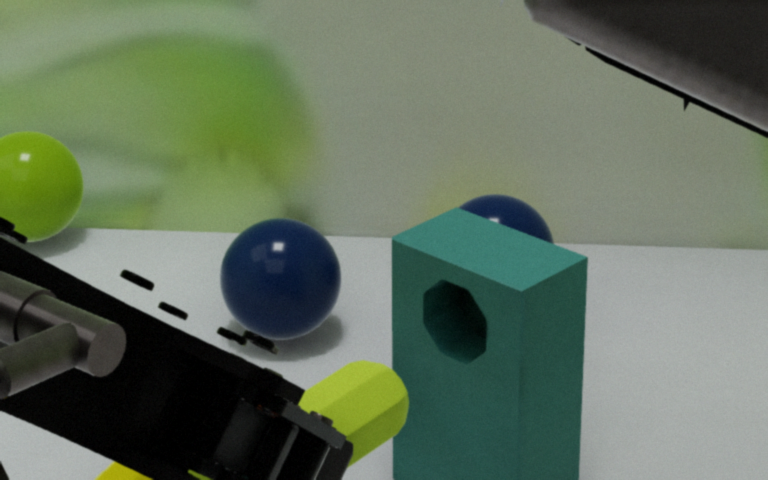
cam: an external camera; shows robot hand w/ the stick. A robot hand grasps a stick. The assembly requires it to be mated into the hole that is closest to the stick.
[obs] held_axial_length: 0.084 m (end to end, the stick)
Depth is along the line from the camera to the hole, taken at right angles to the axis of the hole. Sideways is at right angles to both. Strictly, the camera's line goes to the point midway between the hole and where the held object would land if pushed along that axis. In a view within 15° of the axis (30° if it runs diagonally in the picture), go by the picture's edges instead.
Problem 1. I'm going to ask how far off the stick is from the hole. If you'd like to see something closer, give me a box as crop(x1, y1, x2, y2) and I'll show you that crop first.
crop(290, 180, 590, 480)
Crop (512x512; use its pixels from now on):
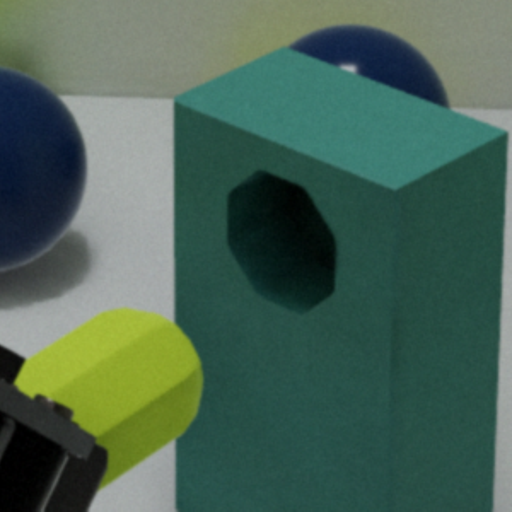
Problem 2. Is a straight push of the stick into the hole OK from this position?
No. Swing the stick's rear end 4° up in the image, pivoting on its leading end. Shift the stick 7 mm up in the image and 1 mm farther from the camera. Then slide it straight in.
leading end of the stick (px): (163, 359)
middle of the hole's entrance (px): (280, 242)
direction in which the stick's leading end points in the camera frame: [0.64, -0.37, 0.68]
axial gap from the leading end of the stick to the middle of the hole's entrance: 28 mm
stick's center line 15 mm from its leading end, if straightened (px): (82, 402)
